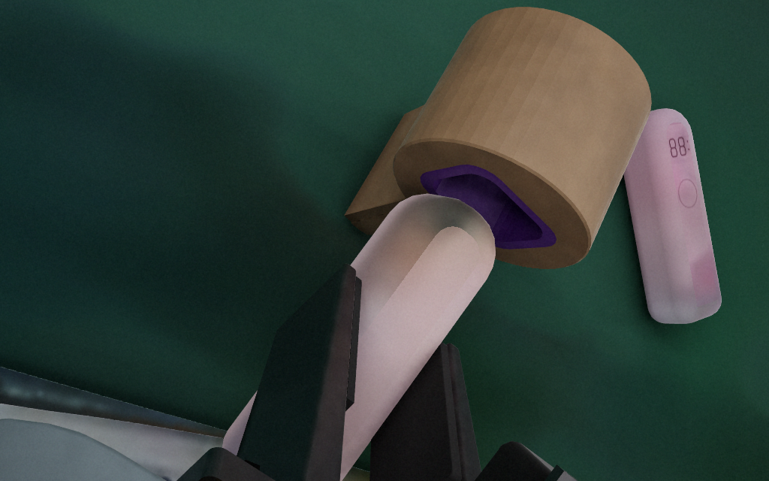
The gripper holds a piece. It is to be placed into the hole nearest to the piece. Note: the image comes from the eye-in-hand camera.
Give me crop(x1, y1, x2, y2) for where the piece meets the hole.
crop(320, 20, 680, 380)
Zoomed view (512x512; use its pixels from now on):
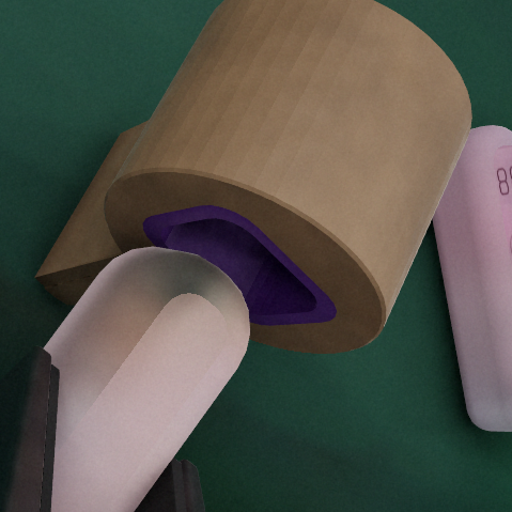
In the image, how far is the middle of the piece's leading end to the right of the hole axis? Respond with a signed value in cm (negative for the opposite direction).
-0.58
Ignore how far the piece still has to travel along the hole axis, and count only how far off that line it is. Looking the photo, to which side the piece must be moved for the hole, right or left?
Right
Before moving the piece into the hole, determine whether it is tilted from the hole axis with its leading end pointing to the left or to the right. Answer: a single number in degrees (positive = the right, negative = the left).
8
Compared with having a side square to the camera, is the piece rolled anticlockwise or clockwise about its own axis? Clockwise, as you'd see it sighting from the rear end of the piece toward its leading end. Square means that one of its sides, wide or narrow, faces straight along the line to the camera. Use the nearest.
Clockwise
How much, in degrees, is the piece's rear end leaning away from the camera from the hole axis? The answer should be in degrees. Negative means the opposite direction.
14
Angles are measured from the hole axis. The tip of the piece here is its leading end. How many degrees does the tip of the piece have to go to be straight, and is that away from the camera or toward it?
14°, away from the camera
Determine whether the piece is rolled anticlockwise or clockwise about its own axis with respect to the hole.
Anticlockwise
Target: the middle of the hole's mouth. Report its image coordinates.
[237, 269]
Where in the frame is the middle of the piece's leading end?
[206, 266]
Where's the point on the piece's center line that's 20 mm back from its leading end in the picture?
[147, 347]
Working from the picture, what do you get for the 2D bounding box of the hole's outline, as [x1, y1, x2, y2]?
[161, 218, 316, 315]
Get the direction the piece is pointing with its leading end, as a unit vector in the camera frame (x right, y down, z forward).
[0.59, -0.80, 0.11]
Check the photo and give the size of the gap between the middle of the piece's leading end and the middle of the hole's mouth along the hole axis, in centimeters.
0.30 cm
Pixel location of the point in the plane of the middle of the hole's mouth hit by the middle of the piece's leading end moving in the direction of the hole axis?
[212, 255]
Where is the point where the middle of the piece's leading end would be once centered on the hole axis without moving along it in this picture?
[231, 281]
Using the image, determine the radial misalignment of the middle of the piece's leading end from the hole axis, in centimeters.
0.58 cm
